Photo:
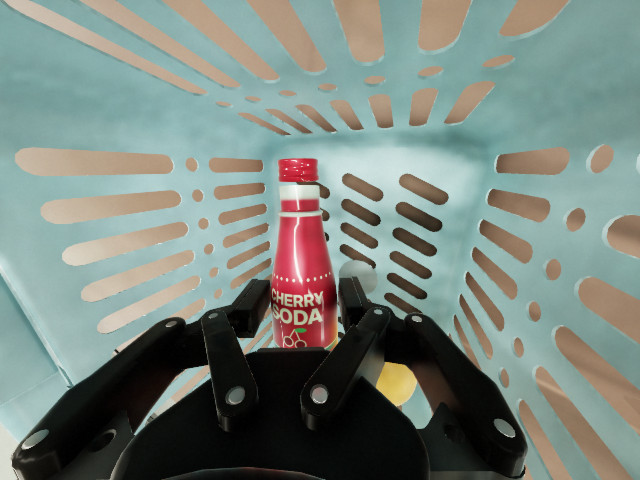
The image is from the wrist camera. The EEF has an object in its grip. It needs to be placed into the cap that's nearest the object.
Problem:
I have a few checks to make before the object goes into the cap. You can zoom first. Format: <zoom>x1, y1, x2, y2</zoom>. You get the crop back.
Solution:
<zoom>210, 170, 400, 360</zoom>
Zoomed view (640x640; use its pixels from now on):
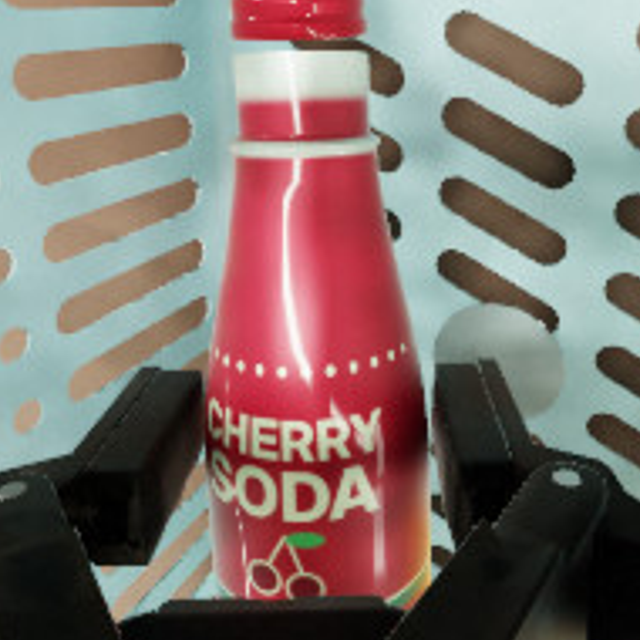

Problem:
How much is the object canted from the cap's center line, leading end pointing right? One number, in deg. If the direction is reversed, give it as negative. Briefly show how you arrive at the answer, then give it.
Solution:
Leading end at [301, 55]
50 mm back along its center line: [311, 280]
If it were straight, that would be at [313, 271]
The difference has a component of 2.8 px left
At about 4.27 px/mm, that's 2.8 / 4.27 = 0.7 mm
Its rear end leans asin(0.7 / 50) = 1° that way, so its leading end points right
=> +1

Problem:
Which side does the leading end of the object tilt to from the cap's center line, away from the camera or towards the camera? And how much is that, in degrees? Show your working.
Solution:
Leading end at [301, 55]
50 mm back along its center line: [311, 280]
If it were straight, that would be at [313, 271]
The difference has a component of 10.7 px towards the camera
At about 1.62 px/mm, that's 10.7 / 1.62 = 6.6 mm
Its rear end leans asin(6.6 / 50) = 8° that way, so its leading end points away from the camera
=> 8 deg away

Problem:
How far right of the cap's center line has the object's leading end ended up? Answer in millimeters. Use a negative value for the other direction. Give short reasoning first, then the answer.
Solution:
Leading end at [301, 55], cap at [300, 37]
Gap along the axis ≈ 3.1 mm
Pushed straight in, it lands at [300, 41]
Its miss has a component of 0.3 px right
Scale that way ≈ 4.44 px/mm
Offset = 0.3 / 4.44 = 0.1 mm
=> +0.1
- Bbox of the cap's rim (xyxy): [237, 34, 361, 40]
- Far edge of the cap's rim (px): [300, 35]
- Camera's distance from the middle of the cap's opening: 16.7 cm
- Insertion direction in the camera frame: [-0.02, -0.94, -0.33]
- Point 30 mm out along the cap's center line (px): [307, 160]
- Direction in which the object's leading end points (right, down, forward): [-0.02, -0.98, -0.20]
